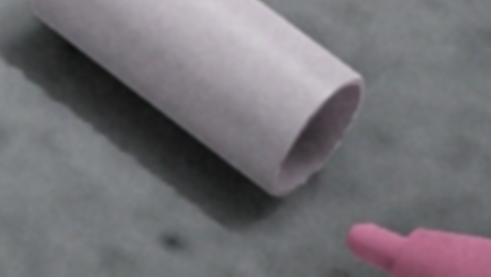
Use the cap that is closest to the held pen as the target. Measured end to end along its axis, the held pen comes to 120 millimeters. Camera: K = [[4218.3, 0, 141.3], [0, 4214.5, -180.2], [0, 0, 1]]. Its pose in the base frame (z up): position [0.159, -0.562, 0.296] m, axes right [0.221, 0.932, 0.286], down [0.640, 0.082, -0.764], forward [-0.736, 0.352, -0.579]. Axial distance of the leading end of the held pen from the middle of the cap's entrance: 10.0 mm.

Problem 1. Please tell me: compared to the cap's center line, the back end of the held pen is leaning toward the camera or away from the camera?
toward

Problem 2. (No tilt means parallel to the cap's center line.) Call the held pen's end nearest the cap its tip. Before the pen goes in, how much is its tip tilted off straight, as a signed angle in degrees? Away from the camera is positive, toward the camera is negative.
+7°

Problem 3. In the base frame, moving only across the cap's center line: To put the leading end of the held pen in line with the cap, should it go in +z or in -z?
+z

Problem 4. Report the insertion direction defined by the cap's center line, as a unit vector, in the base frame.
[-0.78, -0.63, 0.00]

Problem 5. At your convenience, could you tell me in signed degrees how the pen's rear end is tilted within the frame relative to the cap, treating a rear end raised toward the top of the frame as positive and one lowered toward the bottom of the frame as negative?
+13°

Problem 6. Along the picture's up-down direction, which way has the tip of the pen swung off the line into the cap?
Downward

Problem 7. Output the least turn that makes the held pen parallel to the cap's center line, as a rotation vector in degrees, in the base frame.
[-9, 11, -3]

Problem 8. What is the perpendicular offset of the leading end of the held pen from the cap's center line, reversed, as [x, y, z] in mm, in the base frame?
[-3.2, 4.0, 3.9]

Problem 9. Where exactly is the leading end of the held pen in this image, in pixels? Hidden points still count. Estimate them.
[352, 235]

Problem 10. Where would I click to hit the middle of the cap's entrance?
[319, 137]

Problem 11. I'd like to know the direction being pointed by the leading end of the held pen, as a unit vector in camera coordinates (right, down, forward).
[-0.83, -0.32, 0.44]

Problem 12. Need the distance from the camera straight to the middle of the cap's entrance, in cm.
46.2 cm

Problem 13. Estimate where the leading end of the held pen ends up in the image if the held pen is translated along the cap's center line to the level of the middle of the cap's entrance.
[281, 182]

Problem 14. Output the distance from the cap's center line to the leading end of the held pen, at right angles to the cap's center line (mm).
6.5 mm
